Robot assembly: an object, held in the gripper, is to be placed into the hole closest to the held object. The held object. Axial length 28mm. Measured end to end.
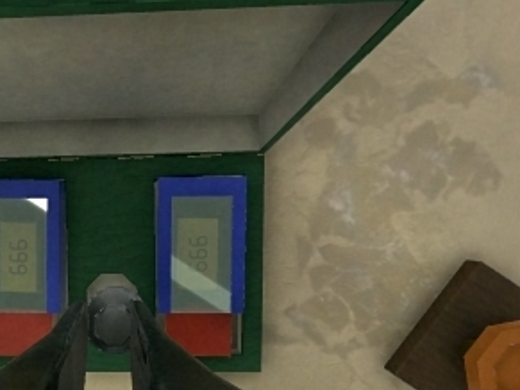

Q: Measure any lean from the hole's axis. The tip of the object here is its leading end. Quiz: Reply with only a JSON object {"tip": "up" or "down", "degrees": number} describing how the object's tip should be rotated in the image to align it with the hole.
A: {"tip": "up", "degrees": 9}
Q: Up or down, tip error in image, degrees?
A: Down 9°
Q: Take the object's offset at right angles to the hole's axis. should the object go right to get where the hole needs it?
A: no
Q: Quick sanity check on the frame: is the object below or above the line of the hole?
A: Above
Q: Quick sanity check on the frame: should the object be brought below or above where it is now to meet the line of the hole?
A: Below
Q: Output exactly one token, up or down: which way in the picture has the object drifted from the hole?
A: up
